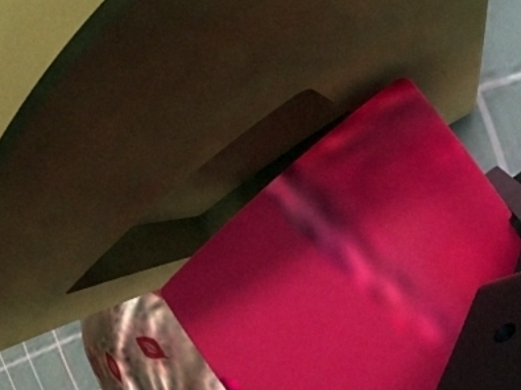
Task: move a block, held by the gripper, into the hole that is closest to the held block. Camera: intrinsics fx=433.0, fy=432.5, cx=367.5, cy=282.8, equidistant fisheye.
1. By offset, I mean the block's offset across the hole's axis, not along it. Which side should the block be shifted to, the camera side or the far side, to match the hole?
The camera side, 7 mm.
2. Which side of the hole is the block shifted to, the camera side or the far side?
The far side, 7 mm.
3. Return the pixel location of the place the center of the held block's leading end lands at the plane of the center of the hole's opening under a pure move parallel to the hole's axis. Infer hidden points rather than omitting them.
(306, 169)
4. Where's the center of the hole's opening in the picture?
(242, 199)
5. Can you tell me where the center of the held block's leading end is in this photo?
(318, 191)
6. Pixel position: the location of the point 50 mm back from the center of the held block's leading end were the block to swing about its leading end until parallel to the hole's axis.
(410, 350)
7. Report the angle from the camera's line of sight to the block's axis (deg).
78°
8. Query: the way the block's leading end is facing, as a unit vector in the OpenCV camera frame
[-0.58, -0.81, -0.02]
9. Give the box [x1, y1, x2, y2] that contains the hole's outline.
[62, 86, 388, 295]
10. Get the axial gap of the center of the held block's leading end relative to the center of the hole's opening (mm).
7 mm
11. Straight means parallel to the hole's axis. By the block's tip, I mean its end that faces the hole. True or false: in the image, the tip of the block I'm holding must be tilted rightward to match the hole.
True
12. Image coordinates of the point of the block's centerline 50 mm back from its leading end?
(427, 341)
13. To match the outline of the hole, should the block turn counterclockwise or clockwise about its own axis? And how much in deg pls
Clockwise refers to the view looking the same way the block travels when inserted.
0°
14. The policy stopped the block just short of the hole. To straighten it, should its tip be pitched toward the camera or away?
Its tip should be pitched toward the camera.
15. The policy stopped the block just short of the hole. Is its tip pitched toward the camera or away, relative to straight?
Its tip is pitched away from the camera.
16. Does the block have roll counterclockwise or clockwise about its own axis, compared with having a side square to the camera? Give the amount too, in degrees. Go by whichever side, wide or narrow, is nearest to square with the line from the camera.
Counterclockwise, 16°
